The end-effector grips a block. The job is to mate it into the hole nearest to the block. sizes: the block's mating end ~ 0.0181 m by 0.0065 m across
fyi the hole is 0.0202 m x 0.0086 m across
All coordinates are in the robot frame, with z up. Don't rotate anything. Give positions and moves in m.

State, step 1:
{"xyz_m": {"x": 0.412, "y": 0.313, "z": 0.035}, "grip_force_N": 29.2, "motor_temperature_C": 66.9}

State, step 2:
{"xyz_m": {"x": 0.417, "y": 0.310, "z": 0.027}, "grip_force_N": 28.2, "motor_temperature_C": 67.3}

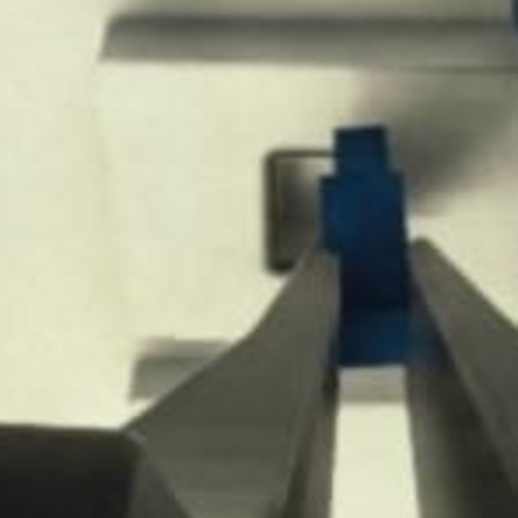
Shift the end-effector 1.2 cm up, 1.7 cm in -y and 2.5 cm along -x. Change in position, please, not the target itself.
{"x": -0.025, "y": -0.017, "z": 0.012}
